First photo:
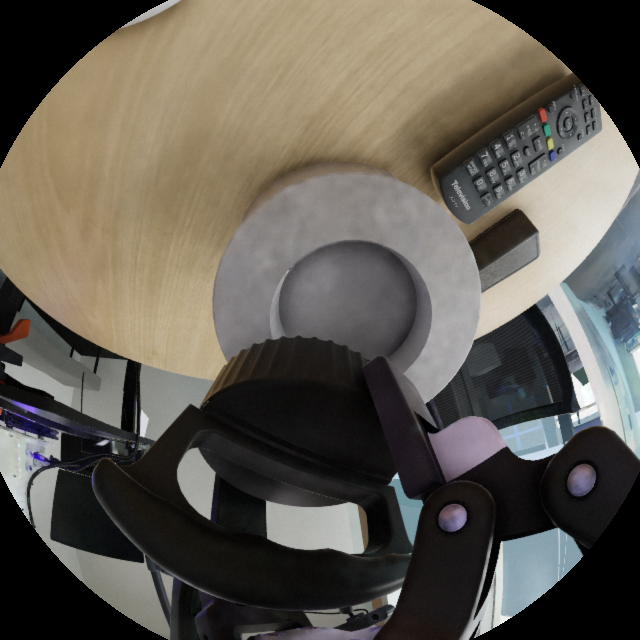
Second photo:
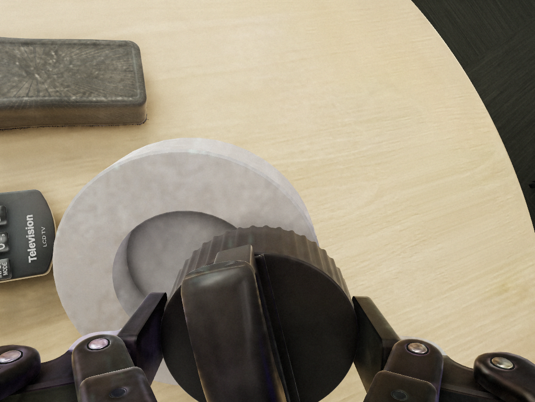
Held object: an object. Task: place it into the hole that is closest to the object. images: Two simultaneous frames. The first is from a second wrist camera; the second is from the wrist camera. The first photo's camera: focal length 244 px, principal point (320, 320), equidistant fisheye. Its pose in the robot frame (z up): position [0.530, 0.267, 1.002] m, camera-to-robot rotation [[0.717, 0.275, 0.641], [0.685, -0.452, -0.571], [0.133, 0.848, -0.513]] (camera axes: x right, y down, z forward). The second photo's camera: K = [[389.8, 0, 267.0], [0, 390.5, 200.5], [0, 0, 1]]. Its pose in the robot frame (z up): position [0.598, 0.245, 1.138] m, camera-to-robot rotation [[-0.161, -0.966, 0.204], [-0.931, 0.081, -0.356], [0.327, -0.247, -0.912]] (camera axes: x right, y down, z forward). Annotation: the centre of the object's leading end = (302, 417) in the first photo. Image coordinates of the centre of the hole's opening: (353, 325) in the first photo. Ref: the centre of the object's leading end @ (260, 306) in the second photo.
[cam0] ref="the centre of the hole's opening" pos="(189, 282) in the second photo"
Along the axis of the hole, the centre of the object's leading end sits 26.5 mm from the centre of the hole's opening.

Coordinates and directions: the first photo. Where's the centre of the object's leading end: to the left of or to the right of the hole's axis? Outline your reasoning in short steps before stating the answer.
Leading end at (302, 417), hole at (353, 325)
Gap along the axis ≈ 26.5 mm
Pushed straight in, it lands at (307, 378)
Its miss has a component of 47.0 px left
Scale that way ≈ 2.3 px/mm
Offset = 47.0 / 2.3 = 20.4 mm
=> Left
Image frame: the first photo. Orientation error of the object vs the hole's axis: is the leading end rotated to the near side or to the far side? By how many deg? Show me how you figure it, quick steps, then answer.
Leading end at (302, 417)
50 mm back along its center line: (287, 551)
If it were straight, that would be at (287, 550)
The difference has a component of 0.4 px to the far side
At about 1.08 px/mm, that's 0.4 / 1.08 = 0.4 mm
Its back end leans asin(0.4 / 50) = 0° that way
=> 0°
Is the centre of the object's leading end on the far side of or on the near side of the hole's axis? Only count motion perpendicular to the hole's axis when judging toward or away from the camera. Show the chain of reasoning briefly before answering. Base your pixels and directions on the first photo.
The first photo: leading end at (302, 417), hole at (353, 325)
The second photo: leading end at (260, 306), hole at (189, 282)
Let g be the gap along the axis, d the offset away from the first photo's camera, and s the offset to the right in the first photo
s ≈ -20.4 mm
In the first photo it looks 28.6 mm out along the axis: 0.4 g + 0.89 d + 0.23 s = 28.6
In the second photo it looks 1.3 mm out along the axis: 0.54 g - 0.77 d - 0.33 s = 1.3
Solving: g = 26.4 mm, d = 25.6 mm
=> Far side
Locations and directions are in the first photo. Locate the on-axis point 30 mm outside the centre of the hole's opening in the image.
(363, 363)
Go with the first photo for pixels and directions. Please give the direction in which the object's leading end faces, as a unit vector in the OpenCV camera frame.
[0.02, -0.37, 0.93]
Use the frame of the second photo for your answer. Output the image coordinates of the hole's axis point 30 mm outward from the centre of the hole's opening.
(175, 323)
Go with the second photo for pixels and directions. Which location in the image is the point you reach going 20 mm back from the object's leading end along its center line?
(259, 340)
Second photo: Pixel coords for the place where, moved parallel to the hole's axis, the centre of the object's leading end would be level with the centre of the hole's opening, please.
(260, 272)
